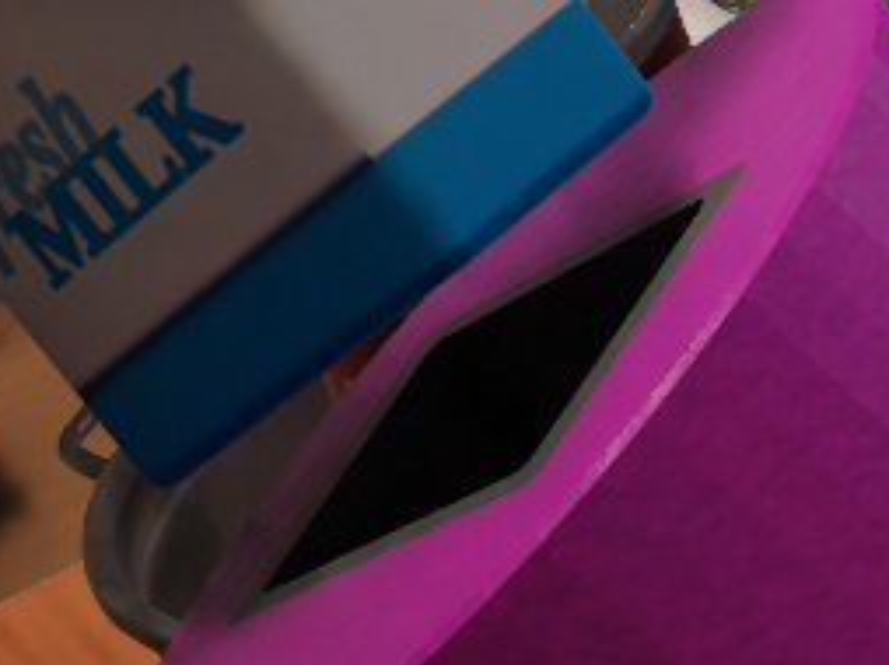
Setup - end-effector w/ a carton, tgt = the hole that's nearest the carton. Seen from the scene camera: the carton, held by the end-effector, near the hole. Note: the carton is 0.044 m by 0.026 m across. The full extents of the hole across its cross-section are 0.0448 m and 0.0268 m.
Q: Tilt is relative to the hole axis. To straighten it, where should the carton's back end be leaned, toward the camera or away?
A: It should be leaned toward the camera.
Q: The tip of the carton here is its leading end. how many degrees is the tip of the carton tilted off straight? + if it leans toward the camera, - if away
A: +10°
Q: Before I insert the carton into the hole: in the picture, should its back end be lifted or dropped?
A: Dropped
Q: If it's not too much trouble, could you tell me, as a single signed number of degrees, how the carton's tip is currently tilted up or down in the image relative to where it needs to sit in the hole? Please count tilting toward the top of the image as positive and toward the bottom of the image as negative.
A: -10°
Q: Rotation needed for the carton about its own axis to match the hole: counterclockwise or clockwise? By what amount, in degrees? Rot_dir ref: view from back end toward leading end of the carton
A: clockwise, 13°
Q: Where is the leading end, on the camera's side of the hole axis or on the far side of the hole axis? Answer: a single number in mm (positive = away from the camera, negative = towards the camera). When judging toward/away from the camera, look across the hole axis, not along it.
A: 1.6
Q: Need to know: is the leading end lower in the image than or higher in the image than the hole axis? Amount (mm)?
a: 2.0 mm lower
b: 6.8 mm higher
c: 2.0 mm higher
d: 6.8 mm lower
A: c
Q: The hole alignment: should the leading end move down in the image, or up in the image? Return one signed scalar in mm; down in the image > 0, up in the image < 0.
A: 2.0
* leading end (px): (405,305)
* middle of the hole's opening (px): (476,402)
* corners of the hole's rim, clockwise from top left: (434,342), (711,192), (524,469), (257,597)
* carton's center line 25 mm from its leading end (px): (195,40)
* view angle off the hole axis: 78°
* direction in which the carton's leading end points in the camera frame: [0.62, 0.78, 0.07]
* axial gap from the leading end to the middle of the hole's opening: 8.5 mm
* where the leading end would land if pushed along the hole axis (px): (490,379)
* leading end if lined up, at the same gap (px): (391,328)
